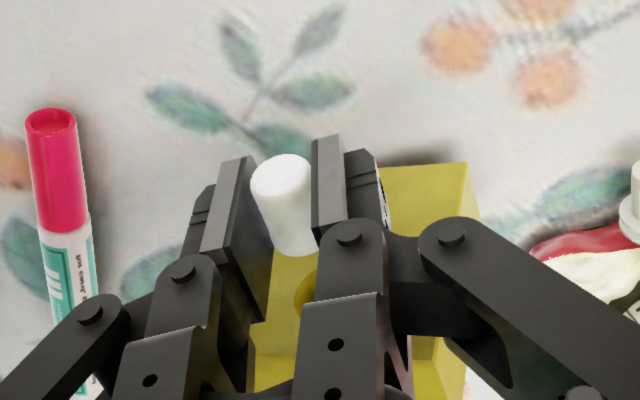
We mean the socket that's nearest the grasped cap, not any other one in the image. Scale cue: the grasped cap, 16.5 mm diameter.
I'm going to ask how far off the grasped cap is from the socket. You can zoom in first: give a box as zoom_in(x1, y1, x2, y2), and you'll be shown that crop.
zoom_in(240, 80, 470, 310)
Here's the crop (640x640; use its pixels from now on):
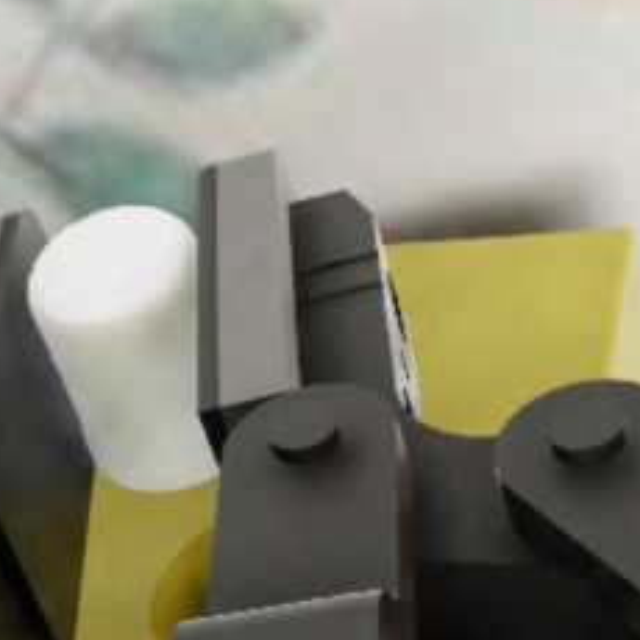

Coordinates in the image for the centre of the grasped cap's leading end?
[180, 419]

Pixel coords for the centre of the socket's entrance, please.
[258, 592]

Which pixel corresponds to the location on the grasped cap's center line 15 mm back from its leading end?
[125, 301]

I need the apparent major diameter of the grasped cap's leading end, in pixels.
188

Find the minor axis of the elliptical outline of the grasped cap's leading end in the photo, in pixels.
131

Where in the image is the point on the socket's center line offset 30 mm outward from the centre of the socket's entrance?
[151, 365]

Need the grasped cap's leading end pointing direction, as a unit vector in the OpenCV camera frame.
[0.28, 0.68, 0.67]

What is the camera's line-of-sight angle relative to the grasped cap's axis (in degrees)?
45.8

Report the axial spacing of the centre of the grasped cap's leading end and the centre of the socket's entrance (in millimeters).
20.2

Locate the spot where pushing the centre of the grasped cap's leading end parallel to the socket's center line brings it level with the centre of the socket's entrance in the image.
[248, 566]

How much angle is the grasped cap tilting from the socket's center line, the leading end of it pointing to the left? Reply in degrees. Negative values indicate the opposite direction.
0.2

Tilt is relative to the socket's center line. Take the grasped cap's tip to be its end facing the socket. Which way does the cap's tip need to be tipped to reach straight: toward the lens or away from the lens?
Toward the lens, by 3.5°.

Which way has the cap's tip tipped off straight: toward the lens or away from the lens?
Away from the lens, by 3.5°.

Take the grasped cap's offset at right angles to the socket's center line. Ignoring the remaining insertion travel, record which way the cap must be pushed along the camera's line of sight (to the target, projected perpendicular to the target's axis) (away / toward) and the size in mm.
Toward, 3.6 mm
